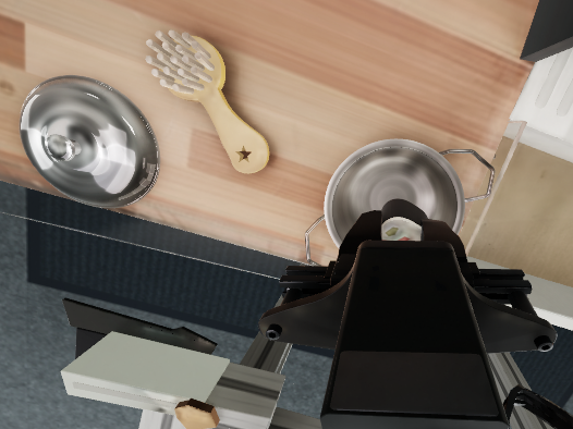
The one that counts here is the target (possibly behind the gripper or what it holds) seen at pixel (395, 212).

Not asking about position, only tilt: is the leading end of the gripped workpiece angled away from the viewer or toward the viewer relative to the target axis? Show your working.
If it were straight, the gripped workpiece would be seen about 20° from end-on
It's seen about 33° from end-on
Its back end leans 33 - 20 = 13° away from the viewer, so its leading end points toward the viewer
Answer: Toward
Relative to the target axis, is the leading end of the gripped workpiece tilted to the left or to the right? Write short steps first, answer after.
Leading end at [398, 223]
10 mm back along its center line: [399, 233]
If it were straight, that would be at [400, 229]
The difference has a component of 2.3 px to the left
At about 1.78 px/mm, that's 2.3 / 1.78 = 1.3 mm
Its back end leans asin(1.3 / 10) = 7° that way, so its leading end points to the right
Answer: Right
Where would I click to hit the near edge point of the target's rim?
[379, 149]
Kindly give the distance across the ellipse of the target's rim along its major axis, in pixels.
126
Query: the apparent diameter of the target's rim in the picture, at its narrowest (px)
120
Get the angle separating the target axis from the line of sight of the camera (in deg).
18
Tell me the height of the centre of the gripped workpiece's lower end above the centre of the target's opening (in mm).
23.0
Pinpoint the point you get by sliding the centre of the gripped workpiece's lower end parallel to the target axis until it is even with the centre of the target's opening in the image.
[396, 212]
